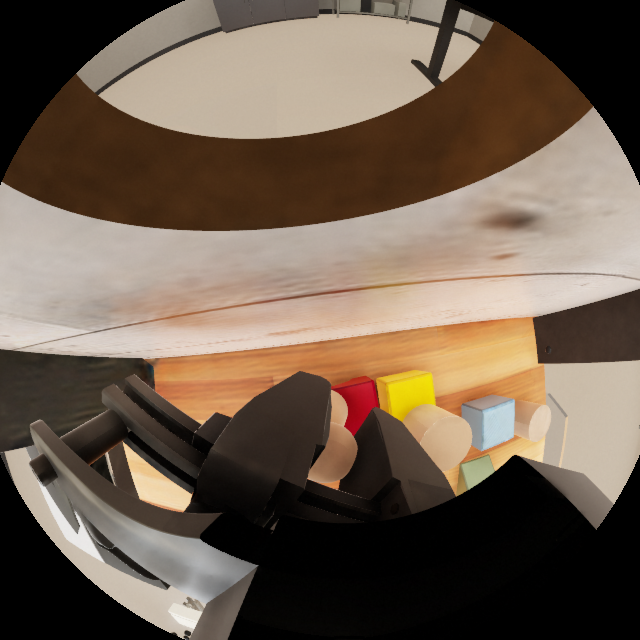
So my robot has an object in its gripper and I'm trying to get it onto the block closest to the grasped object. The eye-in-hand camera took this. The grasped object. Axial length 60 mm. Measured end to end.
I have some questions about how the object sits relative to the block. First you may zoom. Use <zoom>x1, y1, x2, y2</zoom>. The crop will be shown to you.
<zoom>190, 300, 430, 540</zoom>
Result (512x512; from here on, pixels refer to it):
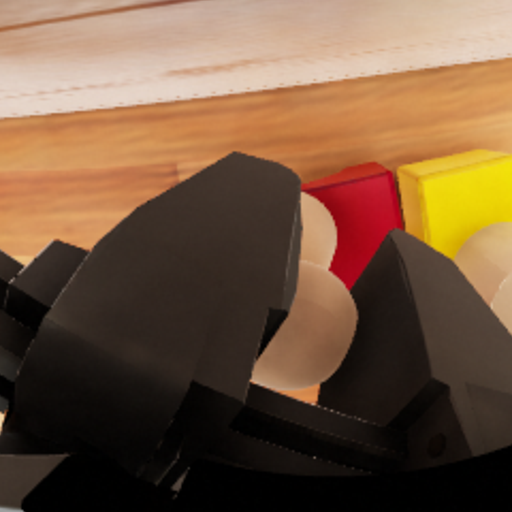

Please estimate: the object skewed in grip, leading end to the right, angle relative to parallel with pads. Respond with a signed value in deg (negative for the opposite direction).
1

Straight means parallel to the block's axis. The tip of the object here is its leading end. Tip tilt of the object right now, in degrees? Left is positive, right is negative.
+2°

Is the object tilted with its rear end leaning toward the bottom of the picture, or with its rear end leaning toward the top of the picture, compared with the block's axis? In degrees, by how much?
down, 2°

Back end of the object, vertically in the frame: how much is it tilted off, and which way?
2°, down

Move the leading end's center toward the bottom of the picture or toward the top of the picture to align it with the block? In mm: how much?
down, 4.8 mm

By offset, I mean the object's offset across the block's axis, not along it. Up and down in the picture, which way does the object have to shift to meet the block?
Down

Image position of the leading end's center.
x=286, y=238

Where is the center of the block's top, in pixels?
x=287, y=251

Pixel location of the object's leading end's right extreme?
x=336, y=237

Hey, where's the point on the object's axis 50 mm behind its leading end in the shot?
x=288, y=324

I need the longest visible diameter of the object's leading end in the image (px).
101 px

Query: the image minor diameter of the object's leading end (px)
94 px

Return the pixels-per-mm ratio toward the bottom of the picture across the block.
3.7

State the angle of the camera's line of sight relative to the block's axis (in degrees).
15°

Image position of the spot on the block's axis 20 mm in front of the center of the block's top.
x=285, y=274

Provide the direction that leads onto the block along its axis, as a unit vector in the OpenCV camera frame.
[0.04, 0.14, 0.99]

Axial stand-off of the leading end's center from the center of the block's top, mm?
5.4 mm

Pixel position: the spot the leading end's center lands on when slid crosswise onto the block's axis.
x=286, y=256

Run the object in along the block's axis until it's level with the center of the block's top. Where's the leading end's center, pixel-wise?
x=286, y=233
